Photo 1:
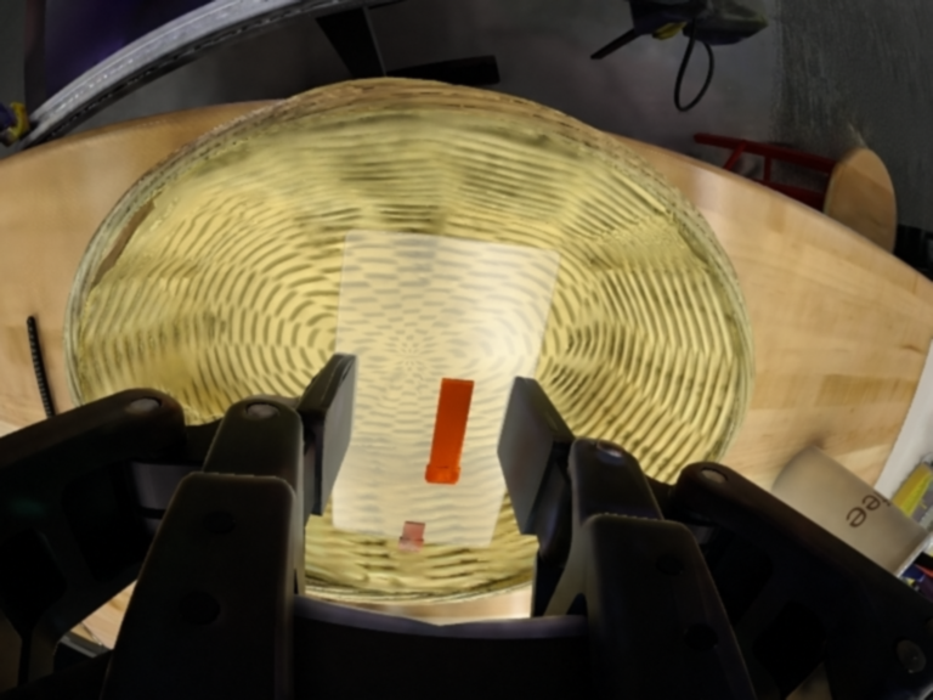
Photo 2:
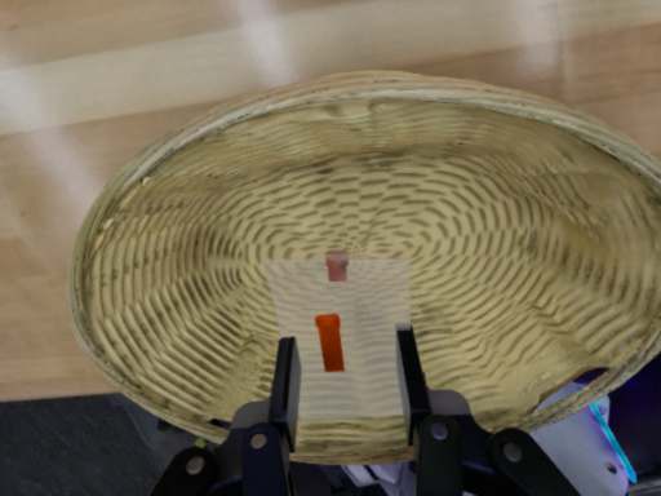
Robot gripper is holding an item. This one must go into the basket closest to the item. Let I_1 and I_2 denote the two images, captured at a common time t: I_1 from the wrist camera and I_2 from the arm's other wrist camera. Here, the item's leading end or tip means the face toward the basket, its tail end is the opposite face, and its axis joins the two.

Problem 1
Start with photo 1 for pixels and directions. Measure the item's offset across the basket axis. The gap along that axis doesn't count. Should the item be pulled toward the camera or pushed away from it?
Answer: pushed
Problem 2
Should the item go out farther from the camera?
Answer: Yes
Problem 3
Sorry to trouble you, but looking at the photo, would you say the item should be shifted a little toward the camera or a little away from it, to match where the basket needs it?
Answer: away
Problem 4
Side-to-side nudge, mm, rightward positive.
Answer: -6.0 mm
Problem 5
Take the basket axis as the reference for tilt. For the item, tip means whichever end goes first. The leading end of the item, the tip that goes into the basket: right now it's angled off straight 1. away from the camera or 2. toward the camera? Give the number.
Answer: 1
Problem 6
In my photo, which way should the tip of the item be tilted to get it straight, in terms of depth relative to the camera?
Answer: Toward the camera
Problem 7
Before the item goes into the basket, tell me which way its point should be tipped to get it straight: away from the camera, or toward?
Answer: Toward
